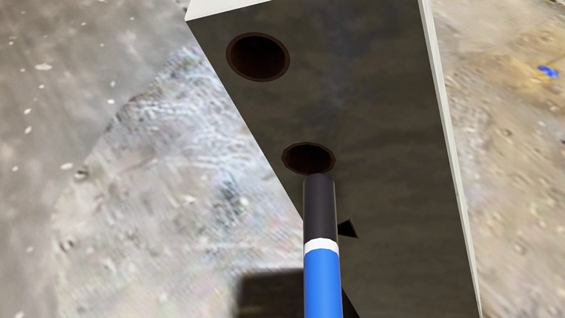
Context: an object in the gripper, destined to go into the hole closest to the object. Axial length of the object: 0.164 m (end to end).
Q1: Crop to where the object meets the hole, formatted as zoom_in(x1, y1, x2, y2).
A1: zoom_in(230, 120, 400, 290)
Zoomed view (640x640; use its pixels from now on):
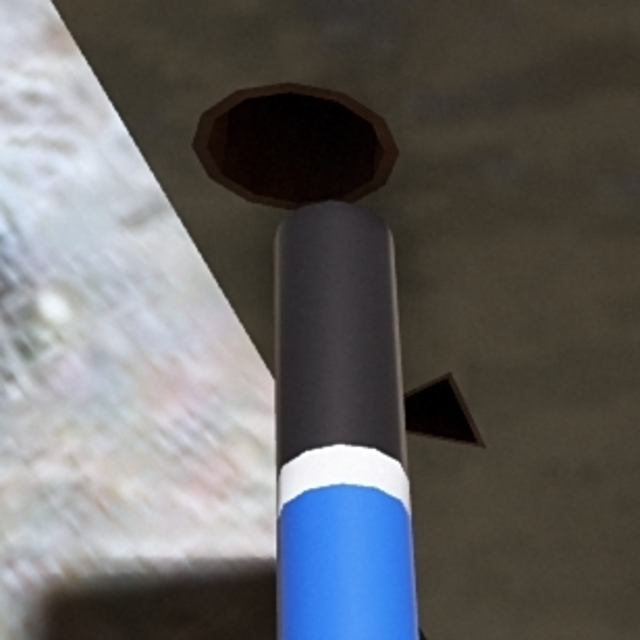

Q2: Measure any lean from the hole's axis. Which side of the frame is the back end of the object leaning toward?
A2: Right

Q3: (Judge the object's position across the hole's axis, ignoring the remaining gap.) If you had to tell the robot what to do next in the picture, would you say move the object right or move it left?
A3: I'd say move it left.

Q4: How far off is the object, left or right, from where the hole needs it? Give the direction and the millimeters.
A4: 2.8 mm right

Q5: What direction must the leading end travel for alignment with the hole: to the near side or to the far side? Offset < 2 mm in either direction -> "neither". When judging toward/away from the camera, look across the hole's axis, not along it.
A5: Near side

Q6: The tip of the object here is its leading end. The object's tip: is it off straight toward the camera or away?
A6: Away, by 6°.

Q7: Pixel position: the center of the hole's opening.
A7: (294, 149)

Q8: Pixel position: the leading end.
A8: (332, 223)

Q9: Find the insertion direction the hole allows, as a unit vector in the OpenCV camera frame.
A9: [0.11, -0.78, 0.61]

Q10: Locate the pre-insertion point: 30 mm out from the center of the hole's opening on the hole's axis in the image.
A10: (252, 580)

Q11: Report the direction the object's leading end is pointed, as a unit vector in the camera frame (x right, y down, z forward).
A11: [0.02, -0.72, 0.69]

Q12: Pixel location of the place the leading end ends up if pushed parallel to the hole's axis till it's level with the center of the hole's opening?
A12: (335, 188)

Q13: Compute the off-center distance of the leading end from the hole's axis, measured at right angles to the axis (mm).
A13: 4.6 mm

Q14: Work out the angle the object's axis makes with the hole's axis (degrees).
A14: 8°
